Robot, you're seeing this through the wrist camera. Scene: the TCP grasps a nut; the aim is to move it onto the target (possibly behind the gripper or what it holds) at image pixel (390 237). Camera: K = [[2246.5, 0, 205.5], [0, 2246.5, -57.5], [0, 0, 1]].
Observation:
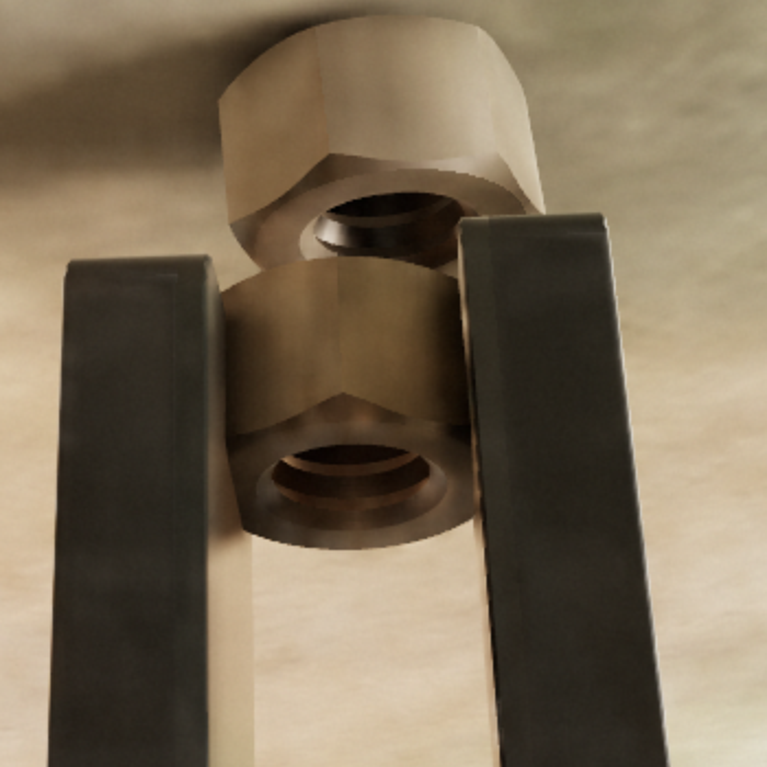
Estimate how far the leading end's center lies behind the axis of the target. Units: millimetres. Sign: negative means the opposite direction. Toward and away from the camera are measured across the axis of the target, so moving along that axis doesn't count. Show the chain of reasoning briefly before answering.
Leading end at (344, 328), target at (390, 237)
Gap along the axis ≈ 3.1 mm
Pushed straight on, it lands at (337, 272)
Its miss has a component of 29.3 px away from the viewer
Scale that way ≈ 8.95 px/mm
Offset = 29.3 / 8.95 = 3.3 mm
Answer: 3.3
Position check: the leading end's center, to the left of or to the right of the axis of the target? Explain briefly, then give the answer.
Leading end at (344, 328), target at (390, 237)
Gap along the axis ≈ 3.1 mm
Pushed straight on, it lands at (337, 272)
Its miss has a component of 56.3 px to the left
Scale that way ≈ 19.76 px/mm
Offset = 56.3 / 19.76 = 2.8 mm
Answer: left
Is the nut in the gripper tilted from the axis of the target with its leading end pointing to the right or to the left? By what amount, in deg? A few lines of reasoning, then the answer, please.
Leading end at (344, 328)
10 mm back along its center line: (352, 512)
If it were straight, that would be at (366, 519)
The difference has a component of 12.3 px to the left
At about 20.93 px/mm, that's 12.3 / 20.93 = 0.6 mm
Its rear end leans asin(0.6 / 10) = 3° that way, so its leading end points to the right
Answer: right, 3°
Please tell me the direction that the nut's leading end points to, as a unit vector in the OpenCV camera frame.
[0.00, -0.77, 0.64]
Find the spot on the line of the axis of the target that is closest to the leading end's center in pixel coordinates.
(397, 293)
